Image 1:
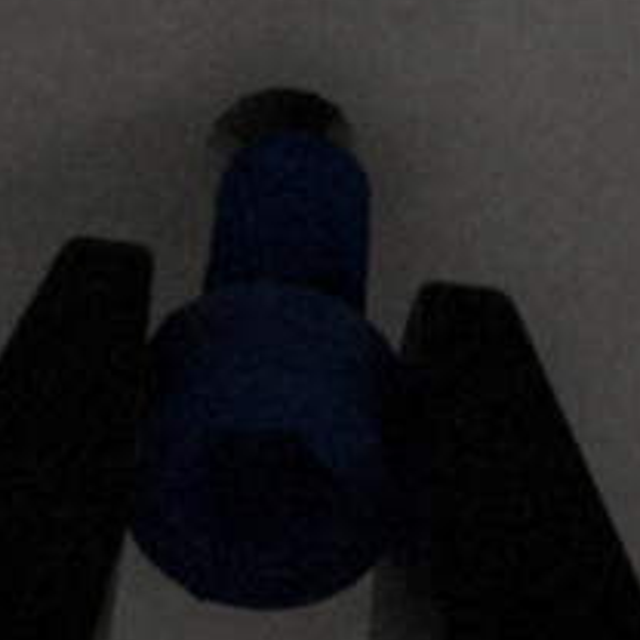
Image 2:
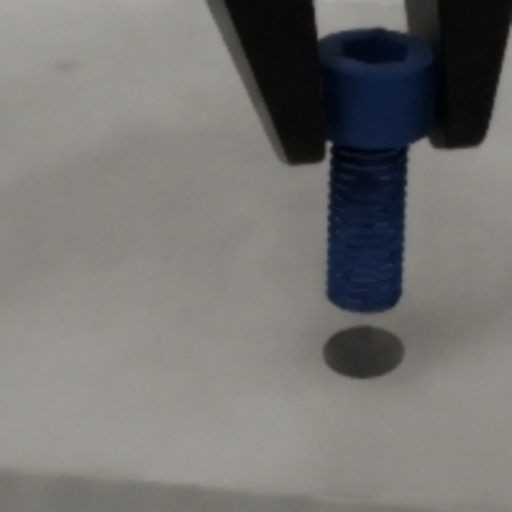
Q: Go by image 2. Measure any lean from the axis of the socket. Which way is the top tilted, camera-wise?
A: Away from the camera.
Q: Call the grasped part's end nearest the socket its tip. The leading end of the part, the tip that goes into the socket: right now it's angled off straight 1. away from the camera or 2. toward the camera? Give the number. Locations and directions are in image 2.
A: 2
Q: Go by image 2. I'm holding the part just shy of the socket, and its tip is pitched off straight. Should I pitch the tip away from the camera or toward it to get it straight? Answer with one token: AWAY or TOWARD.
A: AWAY
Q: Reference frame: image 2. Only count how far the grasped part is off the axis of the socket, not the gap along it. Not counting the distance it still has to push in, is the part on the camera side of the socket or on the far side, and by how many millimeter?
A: On the camera side, 2 mm.
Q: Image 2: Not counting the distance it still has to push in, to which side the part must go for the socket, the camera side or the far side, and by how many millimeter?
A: To the far side, 2 mm.
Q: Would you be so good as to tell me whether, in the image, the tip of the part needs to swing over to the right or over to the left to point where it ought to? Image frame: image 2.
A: It needs to swing 3° over to the right.
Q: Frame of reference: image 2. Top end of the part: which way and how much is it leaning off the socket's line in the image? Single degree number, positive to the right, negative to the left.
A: 3°
